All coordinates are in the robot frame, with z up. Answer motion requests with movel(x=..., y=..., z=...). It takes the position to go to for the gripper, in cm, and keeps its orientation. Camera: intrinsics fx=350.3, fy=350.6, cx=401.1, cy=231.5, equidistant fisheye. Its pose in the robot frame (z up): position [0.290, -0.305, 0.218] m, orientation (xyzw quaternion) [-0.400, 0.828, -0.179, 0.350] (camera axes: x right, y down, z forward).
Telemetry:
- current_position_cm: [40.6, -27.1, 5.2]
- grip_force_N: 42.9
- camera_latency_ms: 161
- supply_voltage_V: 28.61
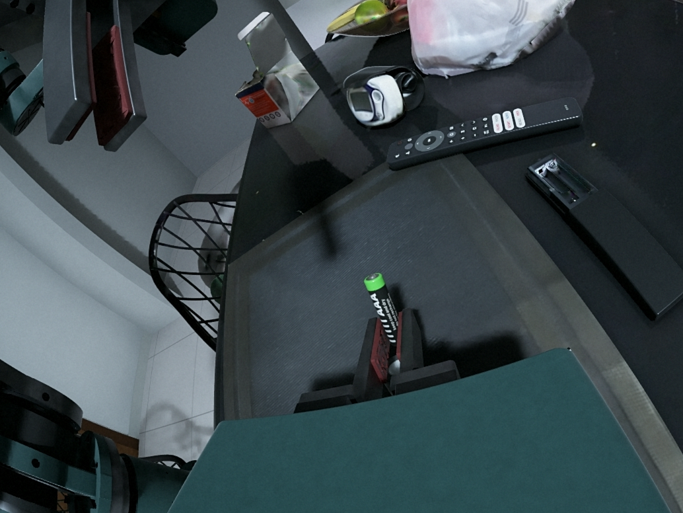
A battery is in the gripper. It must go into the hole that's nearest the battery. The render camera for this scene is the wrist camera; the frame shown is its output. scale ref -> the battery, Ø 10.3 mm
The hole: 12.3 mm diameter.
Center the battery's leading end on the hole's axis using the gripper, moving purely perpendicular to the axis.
movel(x=40.4, y=-26.4, z=5.5)
